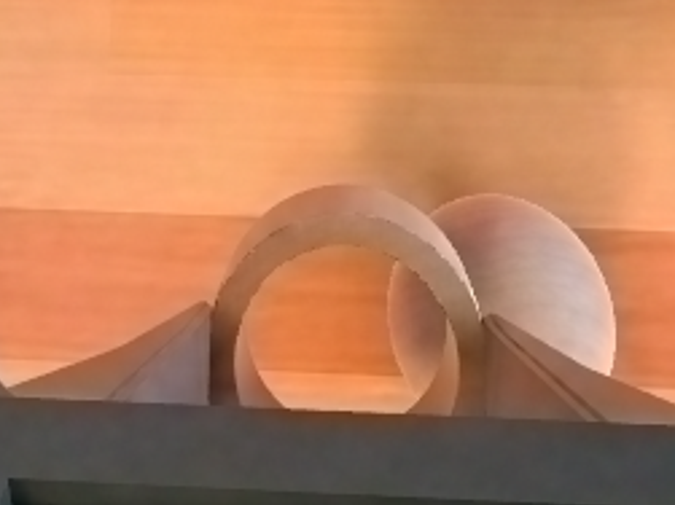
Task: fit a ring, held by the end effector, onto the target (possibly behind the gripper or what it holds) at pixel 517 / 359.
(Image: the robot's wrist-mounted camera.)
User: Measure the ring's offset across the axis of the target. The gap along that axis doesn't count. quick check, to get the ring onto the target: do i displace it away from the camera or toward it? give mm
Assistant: away from the camera, 13.4 mm
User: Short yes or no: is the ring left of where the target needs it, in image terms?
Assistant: Yes
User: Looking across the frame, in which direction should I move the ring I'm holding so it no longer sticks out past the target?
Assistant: To the right.
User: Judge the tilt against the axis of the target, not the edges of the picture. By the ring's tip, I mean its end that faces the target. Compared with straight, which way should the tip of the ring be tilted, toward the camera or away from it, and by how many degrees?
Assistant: Away from the camera, 2.5°
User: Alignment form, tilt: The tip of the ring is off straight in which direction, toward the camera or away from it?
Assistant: The tip is off straight by 2.5° toward the camera.
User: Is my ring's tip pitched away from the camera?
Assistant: No.
